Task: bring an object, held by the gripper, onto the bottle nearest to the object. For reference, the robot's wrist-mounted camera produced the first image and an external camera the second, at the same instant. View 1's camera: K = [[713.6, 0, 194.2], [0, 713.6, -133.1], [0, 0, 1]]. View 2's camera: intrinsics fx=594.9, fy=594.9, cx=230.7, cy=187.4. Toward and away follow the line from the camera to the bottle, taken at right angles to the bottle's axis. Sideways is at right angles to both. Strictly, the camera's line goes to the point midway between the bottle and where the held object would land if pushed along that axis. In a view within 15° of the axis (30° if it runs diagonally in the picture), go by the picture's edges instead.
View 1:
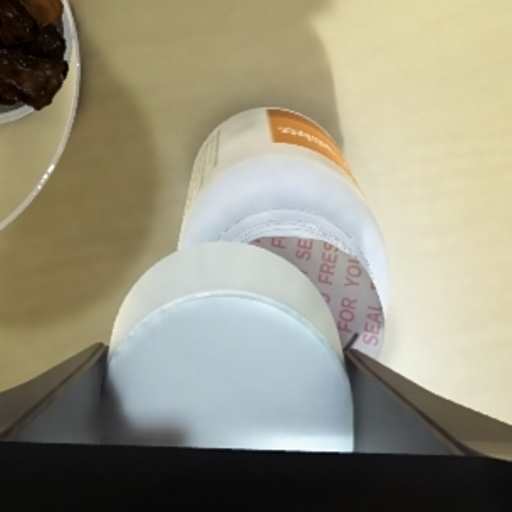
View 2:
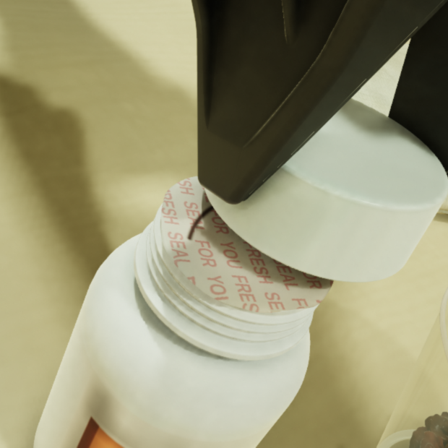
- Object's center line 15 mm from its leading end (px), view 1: (226, 414)
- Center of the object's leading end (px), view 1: (225, 357)
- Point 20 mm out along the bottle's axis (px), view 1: (298, 389)
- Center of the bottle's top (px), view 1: (289, 327)
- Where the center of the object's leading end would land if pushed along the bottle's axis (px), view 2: (295, 224)
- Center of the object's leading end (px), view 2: (307, 205)

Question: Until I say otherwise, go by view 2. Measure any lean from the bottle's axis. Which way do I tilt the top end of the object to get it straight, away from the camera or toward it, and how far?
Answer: Toward the camera, 2 degrees

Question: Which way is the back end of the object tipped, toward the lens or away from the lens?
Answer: Away from the lens
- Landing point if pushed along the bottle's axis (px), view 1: (225, 341)

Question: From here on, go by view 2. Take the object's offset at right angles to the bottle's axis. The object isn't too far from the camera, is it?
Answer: Yes, it is.

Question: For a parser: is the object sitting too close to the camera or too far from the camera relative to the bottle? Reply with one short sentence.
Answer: It is too far from the camera.
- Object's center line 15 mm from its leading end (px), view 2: (336, 143)
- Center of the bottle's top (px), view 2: (251, 237)
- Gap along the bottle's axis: 0.006 m

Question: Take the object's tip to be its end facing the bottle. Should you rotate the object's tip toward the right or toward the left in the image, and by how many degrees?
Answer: Toward the left, 5°

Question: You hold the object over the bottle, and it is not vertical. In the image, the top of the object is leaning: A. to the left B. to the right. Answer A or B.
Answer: A

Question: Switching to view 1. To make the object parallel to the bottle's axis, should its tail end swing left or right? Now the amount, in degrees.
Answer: Left, 1°
